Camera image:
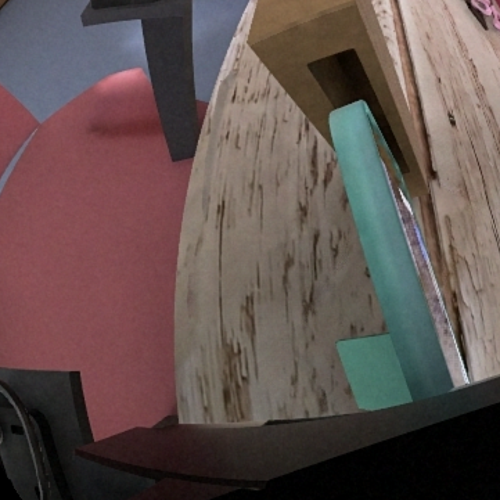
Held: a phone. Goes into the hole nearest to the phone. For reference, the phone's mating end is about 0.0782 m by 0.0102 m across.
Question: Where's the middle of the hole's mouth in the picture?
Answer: [371, 130]
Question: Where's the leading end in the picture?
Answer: [371, 143]
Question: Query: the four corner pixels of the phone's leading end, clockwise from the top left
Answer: [329, 108], [362, 95], [398, 165], [377, 172]
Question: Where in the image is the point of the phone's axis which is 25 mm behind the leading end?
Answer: [391, 205]
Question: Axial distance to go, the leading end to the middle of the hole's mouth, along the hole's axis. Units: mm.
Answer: 6 mm
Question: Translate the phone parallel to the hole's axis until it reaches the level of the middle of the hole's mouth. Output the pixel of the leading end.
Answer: [370, 130]
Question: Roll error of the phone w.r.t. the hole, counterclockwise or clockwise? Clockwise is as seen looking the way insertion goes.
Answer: Clockwise
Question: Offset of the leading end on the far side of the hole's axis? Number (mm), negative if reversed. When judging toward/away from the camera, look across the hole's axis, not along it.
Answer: 0
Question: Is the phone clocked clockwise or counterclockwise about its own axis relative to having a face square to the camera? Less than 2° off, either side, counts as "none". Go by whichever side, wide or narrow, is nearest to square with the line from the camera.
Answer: Counterclockwise
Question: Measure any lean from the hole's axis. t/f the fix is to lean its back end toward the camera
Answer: true
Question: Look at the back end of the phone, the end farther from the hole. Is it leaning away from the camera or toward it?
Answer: Away
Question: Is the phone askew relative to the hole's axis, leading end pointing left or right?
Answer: Left
